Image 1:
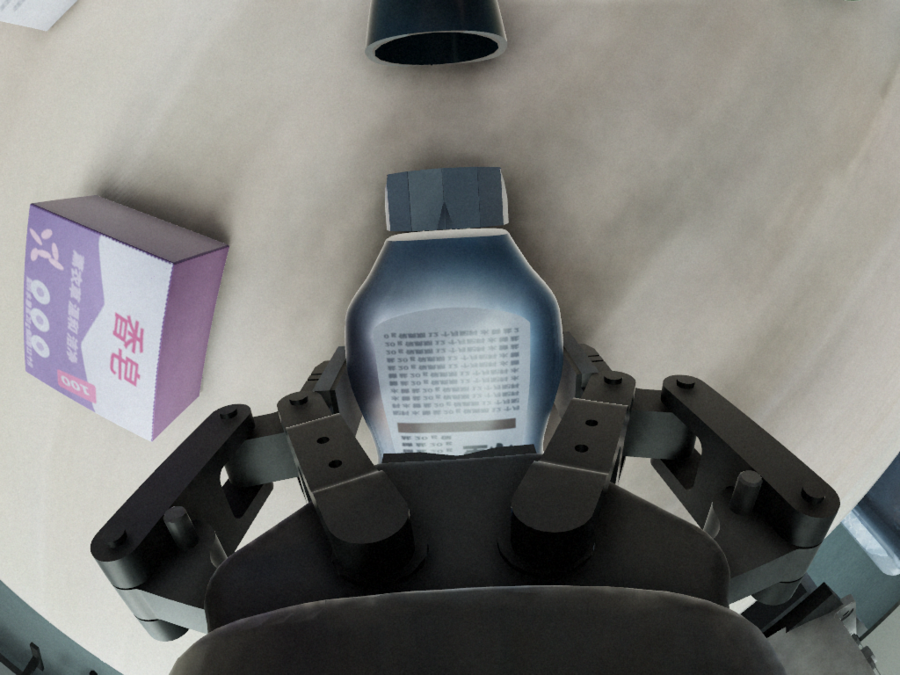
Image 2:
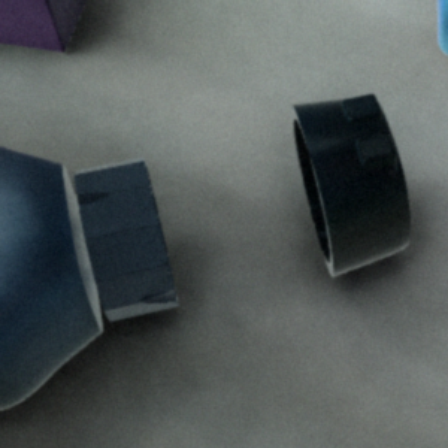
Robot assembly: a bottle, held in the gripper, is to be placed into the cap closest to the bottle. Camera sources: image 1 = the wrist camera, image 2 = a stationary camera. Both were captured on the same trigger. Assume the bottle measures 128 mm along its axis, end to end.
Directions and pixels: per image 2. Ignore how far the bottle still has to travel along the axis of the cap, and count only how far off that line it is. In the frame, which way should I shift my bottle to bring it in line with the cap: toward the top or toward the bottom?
top

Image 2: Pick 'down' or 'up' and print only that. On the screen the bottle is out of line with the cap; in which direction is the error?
down

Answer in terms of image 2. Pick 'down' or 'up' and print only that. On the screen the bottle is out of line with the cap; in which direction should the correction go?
up

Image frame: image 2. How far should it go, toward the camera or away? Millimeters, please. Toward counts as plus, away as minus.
+2 mm

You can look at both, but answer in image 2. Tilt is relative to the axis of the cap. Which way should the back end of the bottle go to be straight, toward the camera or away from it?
Away from the camera, by 3°.

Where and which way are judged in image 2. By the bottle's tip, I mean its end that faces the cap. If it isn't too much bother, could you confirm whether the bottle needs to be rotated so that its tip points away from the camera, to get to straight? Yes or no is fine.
No

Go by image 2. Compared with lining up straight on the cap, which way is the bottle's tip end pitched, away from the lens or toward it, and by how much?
Away from the lens, 3°

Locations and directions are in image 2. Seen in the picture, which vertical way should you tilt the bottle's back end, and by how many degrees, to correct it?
Down, 2°
